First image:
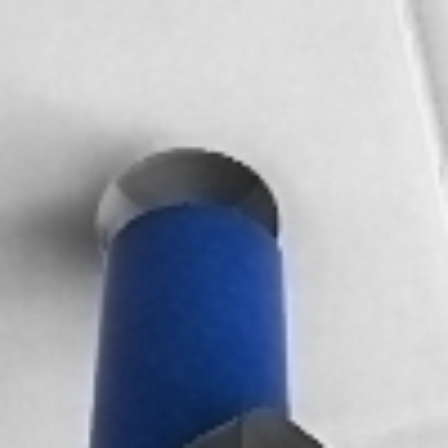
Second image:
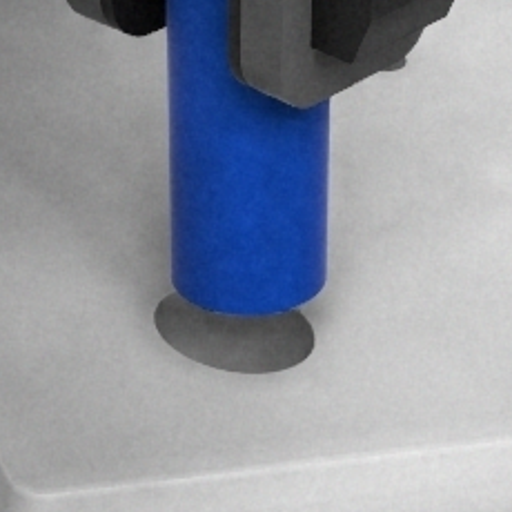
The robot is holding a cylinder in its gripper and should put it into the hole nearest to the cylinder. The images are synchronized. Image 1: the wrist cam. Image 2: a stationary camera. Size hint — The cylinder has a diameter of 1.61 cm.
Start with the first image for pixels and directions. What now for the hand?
Swing the cylinder's rear end 9.8° closer to the camera, pivoting on its leading end. Then guide it straight in.
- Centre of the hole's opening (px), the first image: [187, 227]
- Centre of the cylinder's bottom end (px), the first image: [193, 265]
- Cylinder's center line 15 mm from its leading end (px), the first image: [191, 395]
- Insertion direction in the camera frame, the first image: [-0.01, -0.55, 0.83]
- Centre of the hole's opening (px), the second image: [235, 326]
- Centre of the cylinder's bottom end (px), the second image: [249, 278]
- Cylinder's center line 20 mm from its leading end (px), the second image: [249, 107]
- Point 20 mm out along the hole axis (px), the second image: [269, 162]
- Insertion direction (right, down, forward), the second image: [-0.24, 0.85, 0.47]
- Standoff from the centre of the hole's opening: 6 mm
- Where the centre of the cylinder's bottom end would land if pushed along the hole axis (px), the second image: [238, 329]
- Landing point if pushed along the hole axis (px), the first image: [193, 224]
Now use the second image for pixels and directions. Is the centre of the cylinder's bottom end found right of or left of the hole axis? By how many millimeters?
0 mm
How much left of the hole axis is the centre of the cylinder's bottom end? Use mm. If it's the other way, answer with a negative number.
0
